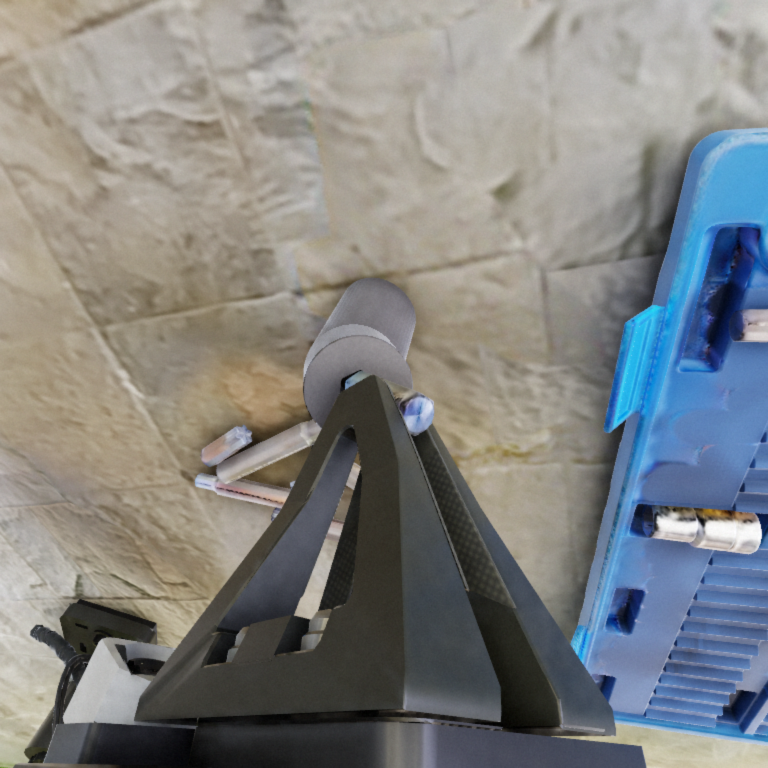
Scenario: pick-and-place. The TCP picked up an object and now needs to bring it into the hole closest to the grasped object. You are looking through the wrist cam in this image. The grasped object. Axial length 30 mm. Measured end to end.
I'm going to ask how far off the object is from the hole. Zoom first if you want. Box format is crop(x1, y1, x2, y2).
crop(270, 330, 440, 500)
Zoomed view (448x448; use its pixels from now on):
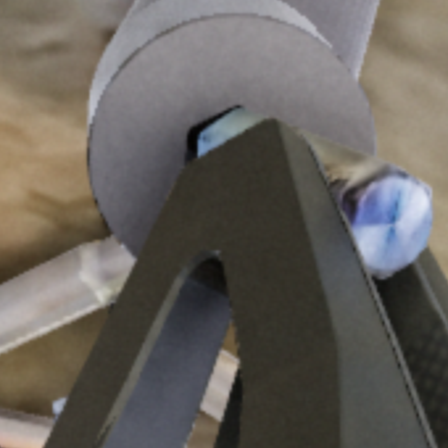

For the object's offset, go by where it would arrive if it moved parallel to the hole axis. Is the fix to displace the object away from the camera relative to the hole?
Yes

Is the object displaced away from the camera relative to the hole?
No

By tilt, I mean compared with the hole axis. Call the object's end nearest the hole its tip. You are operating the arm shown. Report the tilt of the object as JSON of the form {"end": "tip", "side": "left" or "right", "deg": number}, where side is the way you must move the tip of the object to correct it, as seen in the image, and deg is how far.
{"end": "tip", "side": "right", "deg": 23}
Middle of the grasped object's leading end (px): (234, 155)
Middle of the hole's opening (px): (234, 158)
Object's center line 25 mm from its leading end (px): (362, 211)
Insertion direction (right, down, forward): [-0.14, -0.27, 0.95]
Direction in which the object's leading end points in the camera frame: [-0.53, -0.21, 0.82]
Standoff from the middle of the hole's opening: 0.0019 m
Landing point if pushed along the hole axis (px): (233, 150)
